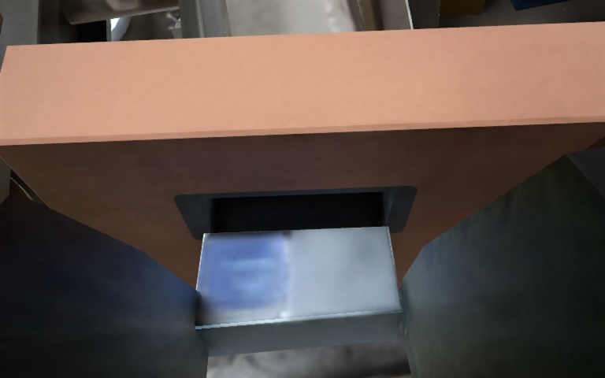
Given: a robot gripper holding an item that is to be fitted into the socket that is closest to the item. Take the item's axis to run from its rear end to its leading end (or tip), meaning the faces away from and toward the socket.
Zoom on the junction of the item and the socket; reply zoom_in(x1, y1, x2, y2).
zoom_in(110, 48, 440, 378)
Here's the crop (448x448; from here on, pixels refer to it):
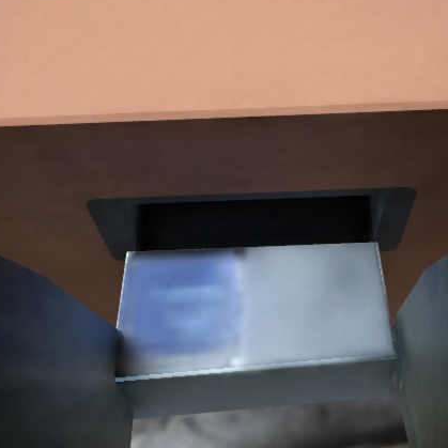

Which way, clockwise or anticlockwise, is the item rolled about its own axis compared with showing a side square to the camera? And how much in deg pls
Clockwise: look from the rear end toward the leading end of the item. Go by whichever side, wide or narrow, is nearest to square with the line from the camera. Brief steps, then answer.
Across its leading end, its midline runs from [134, 276] to [374, 267]
Square to the camera, that would run from [134, 274] to [374, 269]
So it's rolled about 2° anticlockwise
Answer: Anticlockwise, 2°

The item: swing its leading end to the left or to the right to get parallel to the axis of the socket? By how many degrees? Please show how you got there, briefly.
Leading end at [254, 271]
10 mm back along its center line: [255, 350]
If it were straight, that would be at [256, 354]
The difference has a component of 0.8 px to the left
At about 8.83 px/mm, that's 0.8 / 8.83 = 0.1 mm
Its rear end leans asin(0.1 / 10) = 1° that way, so its leading end points to the right
Answer: Left, 1°

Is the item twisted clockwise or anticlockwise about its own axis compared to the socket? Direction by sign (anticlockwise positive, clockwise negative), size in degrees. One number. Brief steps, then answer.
Across its leading end, its midline runs from [134, 276] to [374, 267]
Matched to the socket, that would run from [134, 275] to [374, 268]
So it's rolled about 1° anticlockwise
Answer: 1

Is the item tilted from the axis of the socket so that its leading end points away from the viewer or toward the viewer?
Away

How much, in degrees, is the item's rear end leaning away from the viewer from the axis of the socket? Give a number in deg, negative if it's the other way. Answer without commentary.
-7

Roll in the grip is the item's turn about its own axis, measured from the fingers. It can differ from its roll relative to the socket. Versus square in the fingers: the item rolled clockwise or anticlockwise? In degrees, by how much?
0°
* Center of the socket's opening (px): [253, 227]
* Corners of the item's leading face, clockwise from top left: [124, 247], [379, 237], [370, 293], [144, 301]
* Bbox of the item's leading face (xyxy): [124, 237, 379, 301]
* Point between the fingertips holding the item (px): [248, 301]
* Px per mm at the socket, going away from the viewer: 3.3
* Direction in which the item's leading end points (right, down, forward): [-0.02, -0.83, 0.55]
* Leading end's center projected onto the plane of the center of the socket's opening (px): [252, 227]
